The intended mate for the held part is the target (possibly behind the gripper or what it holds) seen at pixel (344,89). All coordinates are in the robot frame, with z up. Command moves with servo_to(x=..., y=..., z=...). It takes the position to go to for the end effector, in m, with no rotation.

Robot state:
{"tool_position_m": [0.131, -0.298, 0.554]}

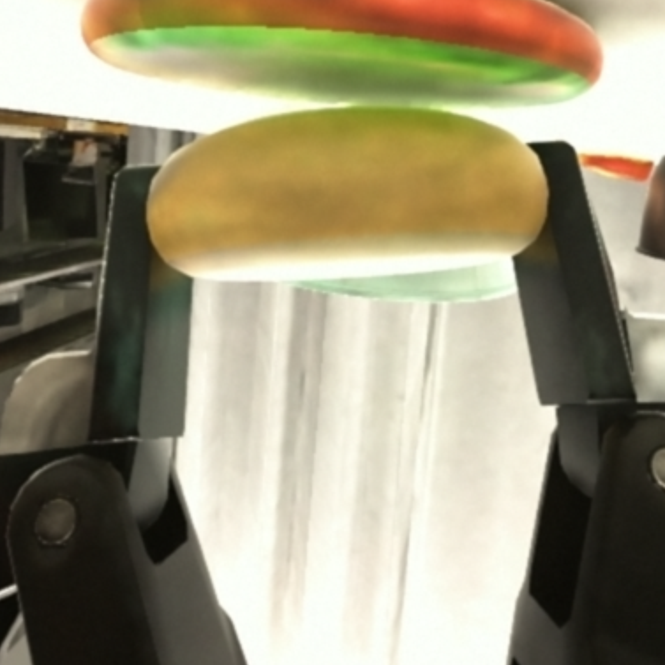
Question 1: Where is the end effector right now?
[0.131, -0.298, 0.554]
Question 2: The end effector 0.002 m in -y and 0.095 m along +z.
servo_to(x=0.131, y=-0.300, z=0.649)
